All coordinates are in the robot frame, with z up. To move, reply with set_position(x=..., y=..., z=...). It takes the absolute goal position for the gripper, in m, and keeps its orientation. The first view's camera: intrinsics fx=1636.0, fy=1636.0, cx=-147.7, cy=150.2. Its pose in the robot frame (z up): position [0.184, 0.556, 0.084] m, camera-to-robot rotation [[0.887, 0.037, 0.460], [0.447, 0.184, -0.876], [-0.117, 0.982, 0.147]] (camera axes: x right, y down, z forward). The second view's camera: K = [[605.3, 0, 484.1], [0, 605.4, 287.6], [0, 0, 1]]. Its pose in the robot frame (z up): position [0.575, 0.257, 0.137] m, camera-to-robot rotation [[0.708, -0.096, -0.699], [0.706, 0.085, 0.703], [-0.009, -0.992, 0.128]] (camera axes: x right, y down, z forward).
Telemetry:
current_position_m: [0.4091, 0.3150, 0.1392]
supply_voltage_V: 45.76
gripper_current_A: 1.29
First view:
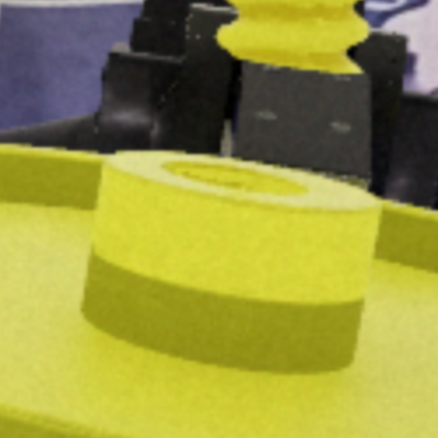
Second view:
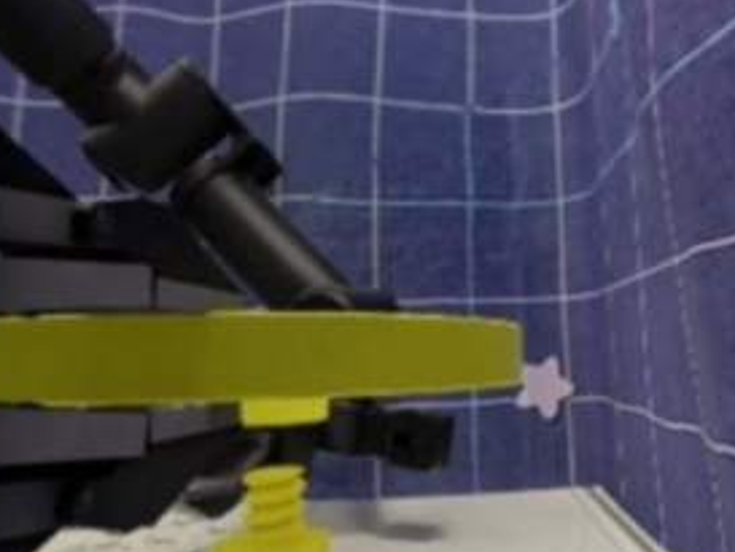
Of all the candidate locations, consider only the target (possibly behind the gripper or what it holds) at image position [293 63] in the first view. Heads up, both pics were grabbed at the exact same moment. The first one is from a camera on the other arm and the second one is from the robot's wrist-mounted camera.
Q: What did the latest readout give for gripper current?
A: 1.29 A
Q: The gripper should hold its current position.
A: set_position(x=0.4091, y=0.3150, z=0.1392)
